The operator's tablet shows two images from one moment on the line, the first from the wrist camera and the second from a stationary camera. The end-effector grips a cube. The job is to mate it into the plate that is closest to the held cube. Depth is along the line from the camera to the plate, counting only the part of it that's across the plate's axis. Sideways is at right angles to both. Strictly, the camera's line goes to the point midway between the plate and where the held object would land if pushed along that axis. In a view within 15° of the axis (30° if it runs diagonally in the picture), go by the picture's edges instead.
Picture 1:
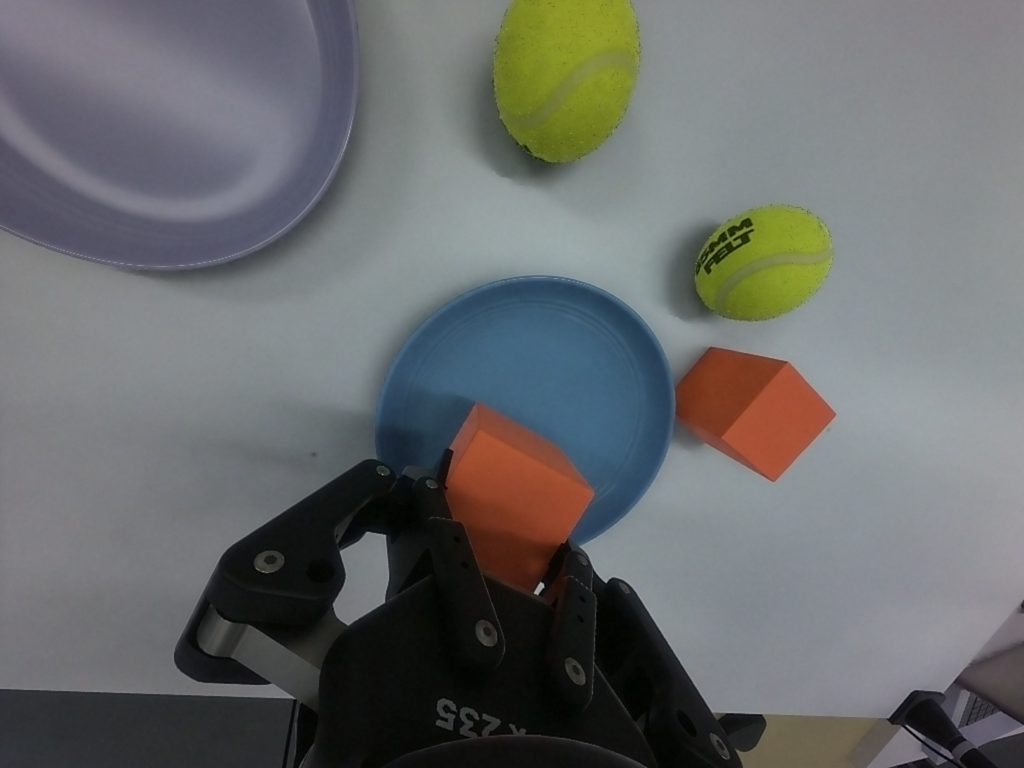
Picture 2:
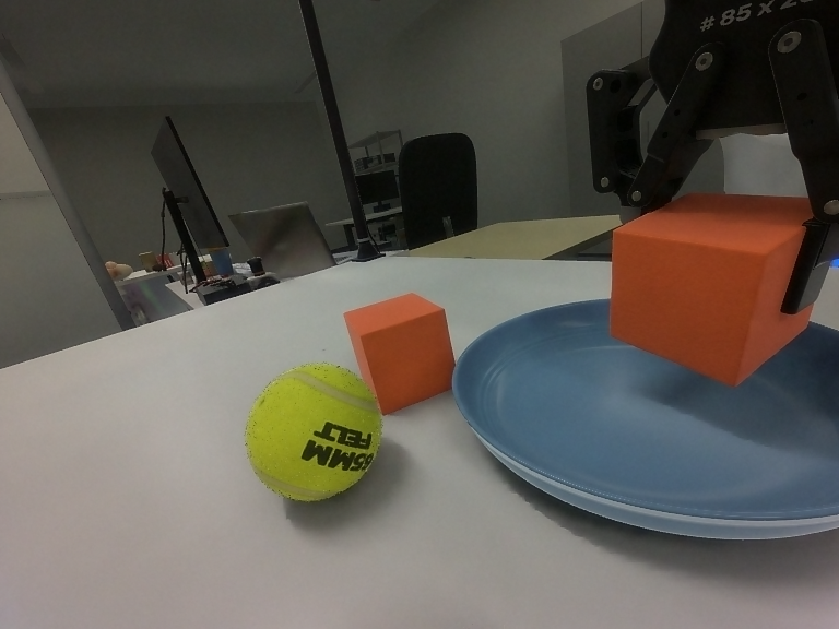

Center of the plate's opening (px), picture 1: (536, 436)
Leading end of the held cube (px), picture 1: (493, 467)
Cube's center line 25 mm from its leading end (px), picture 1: (496, 484)
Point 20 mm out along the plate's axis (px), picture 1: (545, 451)
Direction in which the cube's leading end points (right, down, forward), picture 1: [-0.12, -0.12, 0.99]
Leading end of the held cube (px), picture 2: (700, 332)
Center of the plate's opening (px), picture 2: (632, 358)
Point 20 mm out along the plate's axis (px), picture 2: (632, 324)
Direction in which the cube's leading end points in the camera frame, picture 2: [0.23, 0.85, 0.47]
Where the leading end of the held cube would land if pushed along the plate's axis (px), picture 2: (699, 351)
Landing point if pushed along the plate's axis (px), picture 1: (491, 458)
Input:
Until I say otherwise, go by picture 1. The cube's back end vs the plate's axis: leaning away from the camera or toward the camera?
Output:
Toward
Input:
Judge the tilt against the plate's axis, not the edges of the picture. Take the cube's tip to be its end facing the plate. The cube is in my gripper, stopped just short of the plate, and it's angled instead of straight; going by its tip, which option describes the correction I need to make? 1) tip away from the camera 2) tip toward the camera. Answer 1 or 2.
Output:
2
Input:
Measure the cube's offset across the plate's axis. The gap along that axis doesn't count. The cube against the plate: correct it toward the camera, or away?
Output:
toward the camera
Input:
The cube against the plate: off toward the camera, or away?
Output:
away
